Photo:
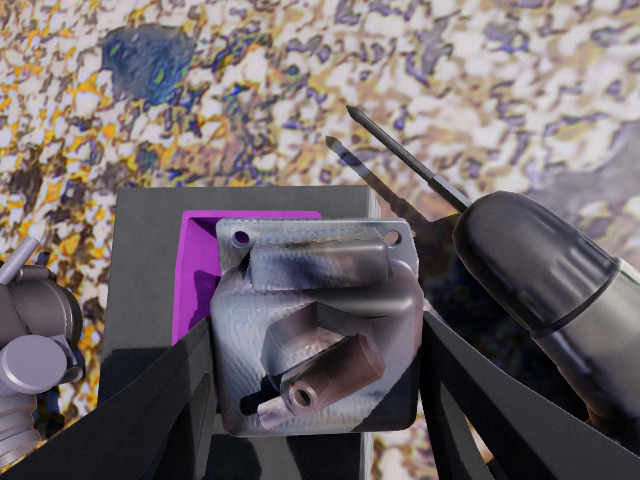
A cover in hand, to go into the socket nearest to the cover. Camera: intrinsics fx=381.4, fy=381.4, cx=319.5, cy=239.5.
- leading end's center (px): [320, 323]
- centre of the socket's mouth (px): [248, 306]
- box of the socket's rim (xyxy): [171, 217, 330, 410]
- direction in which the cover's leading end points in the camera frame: [-0.01, -0.28, 0.96]
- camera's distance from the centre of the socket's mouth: 15.0 cm
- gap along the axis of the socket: 2.02 cm
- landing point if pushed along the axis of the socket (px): [333, 317]
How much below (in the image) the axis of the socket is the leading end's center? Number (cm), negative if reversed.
1.15
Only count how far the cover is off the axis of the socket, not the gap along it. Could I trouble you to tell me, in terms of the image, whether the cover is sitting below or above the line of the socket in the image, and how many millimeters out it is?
Below, 11.5 mm
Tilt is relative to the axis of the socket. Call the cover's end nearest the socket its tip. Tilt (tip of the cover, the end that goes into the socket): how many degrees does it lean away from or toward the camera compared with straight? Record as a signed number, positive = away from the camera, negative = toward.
8°
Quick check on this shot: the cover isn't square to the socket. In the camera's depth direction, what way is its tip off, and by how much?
Away from the camera, 8°
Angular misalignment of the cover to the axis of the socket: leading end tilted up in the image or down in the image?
up
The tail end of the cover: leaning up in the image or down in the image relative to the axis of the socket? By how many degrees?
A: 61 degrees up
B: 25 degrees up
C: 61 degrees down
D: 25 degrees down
D
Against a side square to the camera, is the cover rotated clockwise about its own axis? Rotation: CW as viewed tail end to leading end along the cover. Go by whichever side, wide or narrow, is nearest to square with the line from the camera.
yes
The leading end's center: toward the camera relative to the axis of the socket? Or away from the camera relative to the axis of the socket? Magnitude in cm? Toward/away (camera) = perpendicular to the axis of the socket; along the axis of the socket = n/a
toward, 3.14 cm
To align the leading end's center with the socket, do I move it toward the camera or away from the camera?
away
